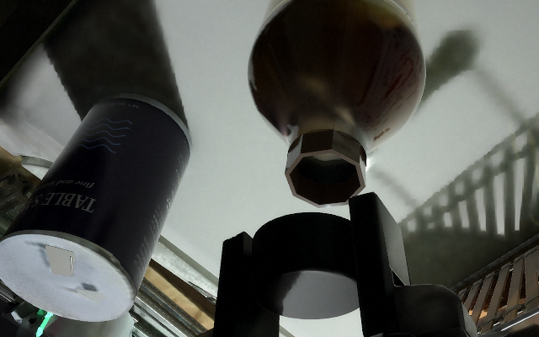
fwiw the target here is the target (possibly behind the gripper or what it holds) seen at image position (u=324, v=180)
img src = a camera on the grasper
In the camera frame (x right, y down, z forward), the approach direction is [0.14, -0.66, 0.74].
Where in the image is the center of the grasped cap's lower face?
[309, 243]
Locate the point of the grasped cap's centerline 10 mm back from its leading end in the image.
[310, 277]
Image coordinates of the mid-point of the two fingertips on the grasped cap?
[311, 228]
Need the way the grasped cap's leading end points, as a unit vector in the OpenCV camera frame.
[0.03, -0.77, 0.63]
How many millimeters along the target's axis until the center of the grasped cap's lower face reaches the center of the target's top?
28.2 mm
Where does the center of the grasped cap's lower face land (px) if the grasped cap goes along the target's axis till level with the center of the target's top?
[317, 174]
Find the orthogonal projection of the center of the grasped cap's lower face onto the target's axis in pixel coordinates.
[318, 250]
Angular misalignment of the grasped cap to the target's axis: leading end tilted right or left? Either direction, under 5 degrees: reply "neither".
Left
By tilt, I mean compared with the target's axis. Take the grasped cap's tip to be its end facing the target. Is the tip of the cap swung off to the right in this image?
No.
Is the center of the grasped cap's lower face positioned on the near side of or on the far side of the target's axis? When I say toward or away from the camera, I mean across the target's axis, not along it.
Near side
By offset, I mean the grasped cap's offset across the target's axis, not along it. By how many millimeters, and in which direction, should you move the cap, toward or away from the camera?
2.3 mm away from the camera
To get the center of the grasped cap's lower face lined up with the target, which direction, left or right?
Right
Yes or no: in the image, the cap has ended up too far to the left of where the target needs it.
Yes
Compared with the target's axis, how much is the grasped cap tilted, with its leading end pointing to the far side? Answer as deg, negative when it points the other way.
-8.7
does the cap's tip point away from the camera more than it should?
no
